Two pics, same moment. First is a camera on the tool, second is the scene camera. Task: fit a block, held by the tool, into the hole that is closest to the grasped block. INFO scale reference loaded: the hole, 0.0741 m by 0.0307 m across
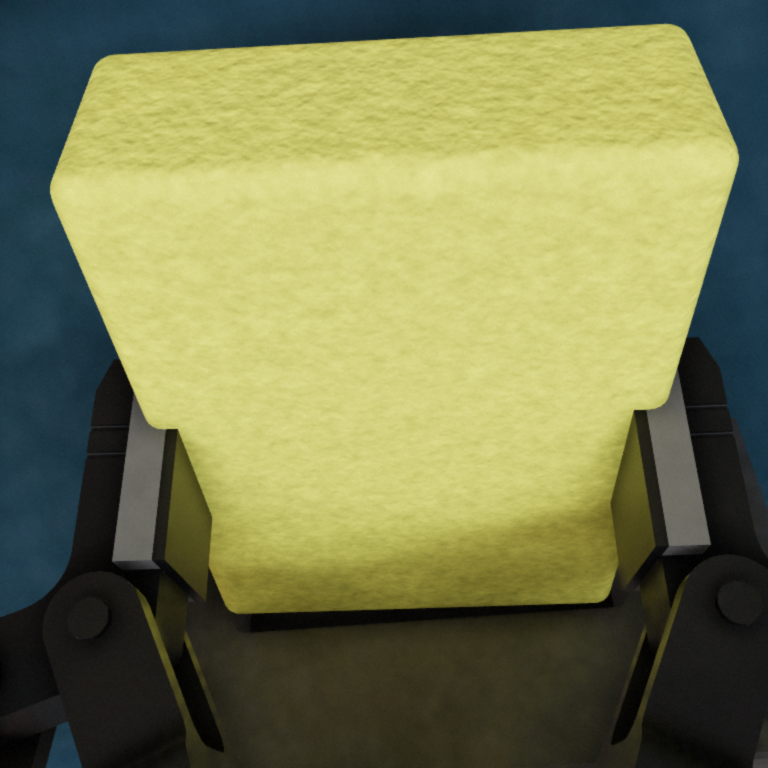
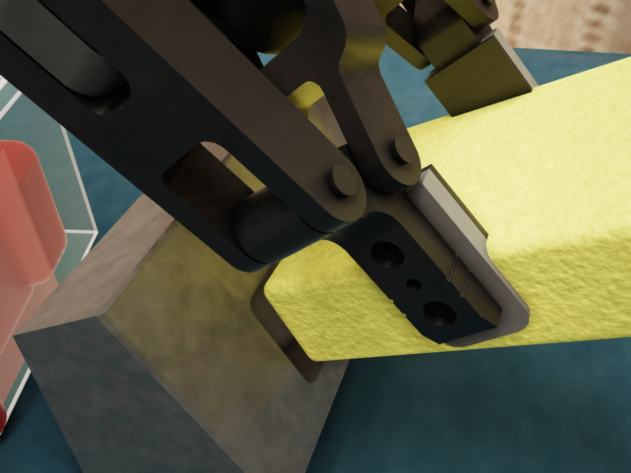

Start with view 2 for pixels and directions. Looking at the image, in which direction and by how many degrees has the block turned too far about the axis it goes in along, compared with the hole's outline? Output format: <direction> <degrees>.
clockwise 2

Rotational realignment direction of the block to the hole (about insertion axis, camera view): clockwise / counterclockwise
counterclockwise

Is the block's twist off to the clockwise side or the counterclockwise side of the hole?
clockwise

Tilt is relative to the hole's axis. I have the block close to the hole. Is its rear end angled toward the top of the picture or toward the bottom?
Bottom

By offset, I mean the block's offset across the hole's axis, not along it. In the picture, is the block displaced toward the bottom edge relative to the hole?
No
